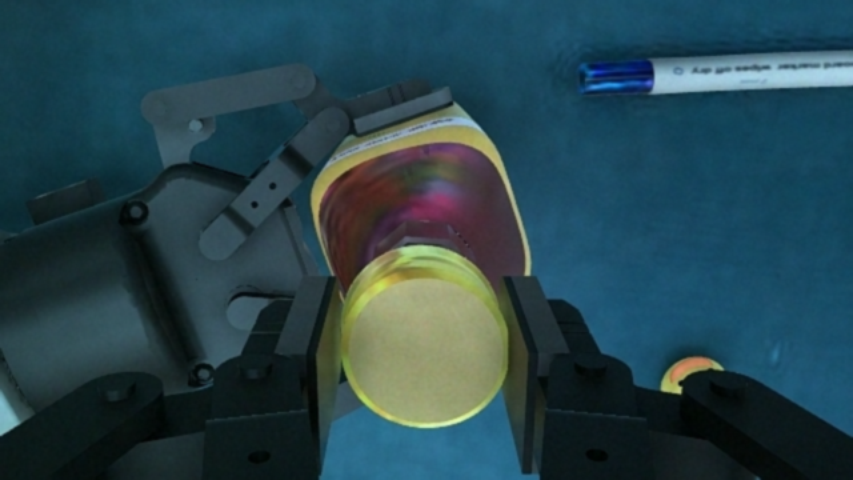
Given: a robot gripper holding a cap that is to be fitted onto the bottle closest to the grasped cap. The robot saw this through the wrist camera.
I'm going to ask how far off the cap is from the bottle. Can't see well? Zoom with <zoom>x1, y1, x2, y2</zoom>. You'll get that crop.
<zoom>270, 160, 560, 450</zoom>
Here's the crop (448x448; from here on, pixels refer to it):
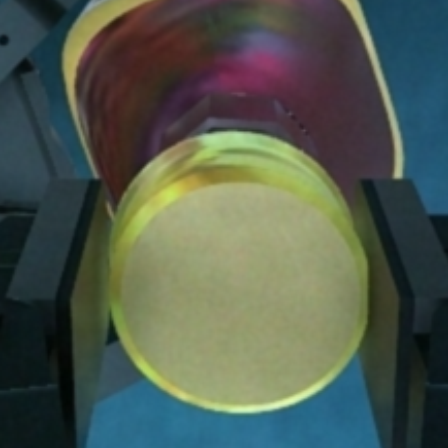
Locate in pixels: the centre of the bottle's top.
(237, 200)
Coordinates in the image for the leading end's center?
(232, 248)
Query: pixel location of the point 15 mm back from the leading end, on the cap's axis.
(235, 278)
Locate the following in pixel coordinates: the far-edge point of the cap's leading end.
(239, 364)
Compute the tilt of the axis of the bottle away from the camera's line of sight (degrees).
17
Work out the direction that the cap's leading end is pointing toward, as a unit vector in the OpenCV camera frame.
[-0.03, -0.15, 0.99]
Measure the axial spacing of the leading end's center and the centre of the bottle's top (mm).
24.8
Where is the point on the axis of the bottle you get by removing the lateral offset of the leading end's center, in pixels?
(240, 252)
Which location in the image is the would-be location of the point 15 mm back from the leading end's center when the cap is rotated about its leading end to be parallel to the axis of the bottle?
(234, 287)
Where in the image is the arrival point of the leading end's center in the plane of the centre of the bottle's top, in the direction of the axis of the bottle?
(230, 196)
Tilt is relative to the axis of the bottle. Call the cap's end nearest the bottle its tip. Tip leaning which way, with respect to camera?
Away from the camera.
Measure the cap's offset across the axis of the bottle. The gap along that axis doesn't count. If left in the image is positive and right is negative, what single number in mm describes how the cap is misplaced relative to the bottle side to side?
+1.0 mm
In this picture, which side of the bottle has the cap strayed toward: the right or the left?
It has strayed toward the left.
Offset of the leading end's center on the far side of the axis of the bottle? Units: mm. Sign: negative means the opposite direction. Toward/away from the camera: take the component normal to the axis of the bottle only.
-0.6
